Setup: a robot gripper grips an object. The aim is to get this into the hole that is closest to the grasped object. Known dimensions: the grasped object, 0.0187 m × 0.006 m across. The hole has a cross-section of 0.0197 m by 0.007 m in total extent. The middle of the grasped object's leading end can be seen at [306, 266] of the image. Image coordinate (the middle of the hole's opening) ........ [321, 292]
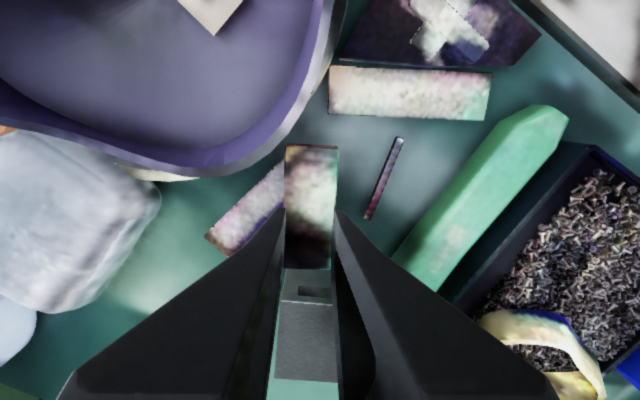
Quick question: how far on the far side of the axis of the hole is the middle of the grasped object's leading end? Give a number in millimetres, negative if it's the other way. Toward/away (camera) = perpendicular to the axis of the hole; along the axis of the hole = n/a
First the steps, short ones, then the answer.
Leading end at [306, 266], hole at [321, 292]
Gap along the axis ≈ 14.6 mm
Pushed straight in, it lands at [303, 297]
Its miss has a component of 7.5 px to the near side
Scale that way ≈ 1.44 px/mm
Offset = 7.5 / 1.44 = 5.2 mm
Answer: -5.2

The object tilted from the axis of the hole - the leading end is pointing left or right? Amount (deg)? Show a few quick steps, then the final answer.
Leading end at [306, 266]
30 mm back along its center line: [310, 192]
If it were straight, that would be at [314, 193]
The difference has a component of 5.0 px left
At about 2.75 px/mm, that's 5.0 / 2.75 = 1.8 mm
Its back end leans asin(1.8 / 30) = 3° that way, so its leading end points right
Answer: 3 degrees right

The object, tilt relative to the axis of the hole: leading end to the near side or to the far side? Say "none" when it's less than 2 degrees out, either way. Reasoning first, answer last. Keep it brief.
If it were straight, the object would be seen about 60° from end-on
It's seen about 60° from end-on
Its back end leans 60 - 60 = 0°
Answer: none

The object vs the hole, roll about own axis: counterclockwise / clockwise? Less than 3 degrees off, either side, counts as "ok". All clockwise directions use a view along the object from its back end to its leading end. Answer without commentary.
ok

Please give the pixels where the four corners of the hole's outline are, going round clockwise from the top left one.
[298, 285], [343, 289], [345, 299], [297, 295]

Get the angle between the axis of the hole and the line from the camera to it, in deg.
56

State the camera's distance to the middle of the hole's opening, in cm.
13.5 cm
